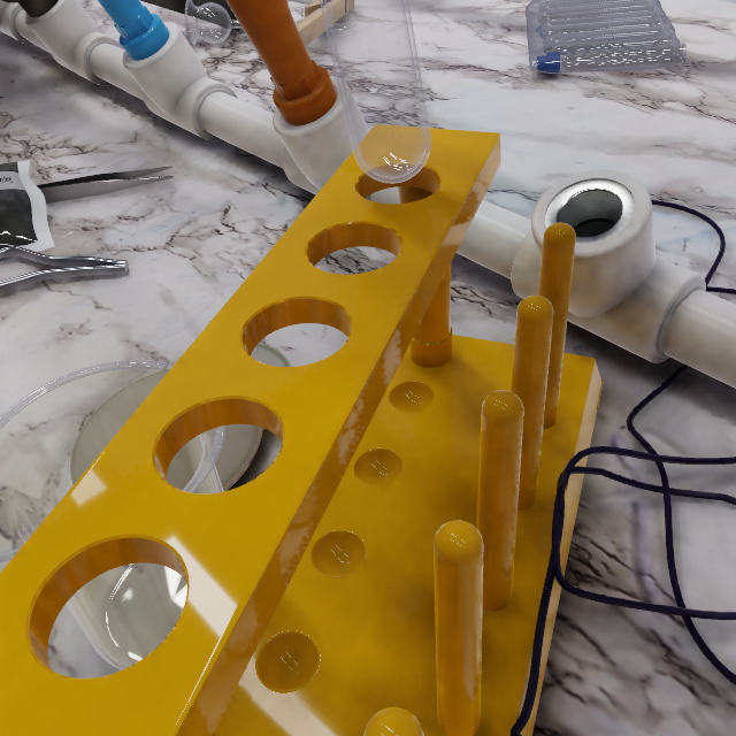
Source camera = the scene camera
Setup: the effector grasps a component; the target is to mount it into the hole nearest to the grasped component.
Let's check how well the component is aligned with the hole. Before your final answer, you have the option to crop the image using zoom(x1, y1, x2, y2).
zoom(260, 0, 560, 300)
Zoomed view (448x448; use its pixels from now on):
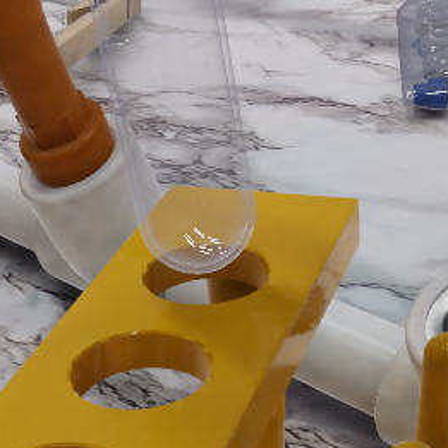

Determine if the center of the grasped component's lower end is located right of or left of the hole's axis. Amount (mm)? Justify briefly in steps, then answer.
Leading end at [207, 270], hole at [206, 272]
Gap along the axis ≈ 3.4 mm
Pushed straight in, it lands at [208, 288]
Its miss has a component of 1.2 px right
Scale that way ≈ 5.78 px/mm
Offset = 1.2 / 5.78 = 0.2 mm
Answer: Right, 0.2 mm

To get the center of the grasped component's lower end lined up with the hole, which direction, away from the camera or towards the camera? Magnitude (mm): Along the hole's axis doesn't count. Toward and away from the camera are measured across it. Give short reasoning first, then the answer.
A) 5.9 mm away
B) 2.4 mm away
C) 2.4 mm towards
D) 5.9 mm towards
Leading end at [207, 270], hole at [206, 272]
Gap along the axis ≈ 3.4 mm
Pushed straight in, it lands at [208, 288]
Its miss has a component of 16.1 px towards the camera
Scale that way ≈ 2.75 px/mm
Offset = 16.1 / 2.75 = 5.9 mm
Answer: A

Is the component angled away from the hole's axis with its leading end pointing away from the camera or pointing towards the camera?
Towards

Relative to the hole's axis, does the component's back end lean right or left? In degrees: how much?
Left, 7°

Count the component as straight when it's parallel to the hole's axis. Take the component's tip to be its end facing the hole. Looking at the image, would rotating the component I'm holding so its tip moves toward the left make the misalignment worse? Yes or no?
No

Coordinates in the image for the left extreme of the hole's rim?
[143, 277]

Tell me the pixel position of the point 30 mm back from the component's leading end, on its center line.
[171, 83]

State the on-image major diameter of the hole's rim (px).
126 px

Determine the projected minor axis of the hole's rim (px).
59 px

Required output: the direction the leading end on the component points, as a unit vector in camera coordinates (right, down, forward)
[0.21, 0.85, 0.49]

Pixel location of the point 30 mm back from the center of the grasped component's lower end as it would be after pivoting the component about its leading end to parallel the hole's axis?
[196, 88]

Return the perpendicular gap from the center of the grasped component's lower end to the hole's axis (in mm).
5.9 mm
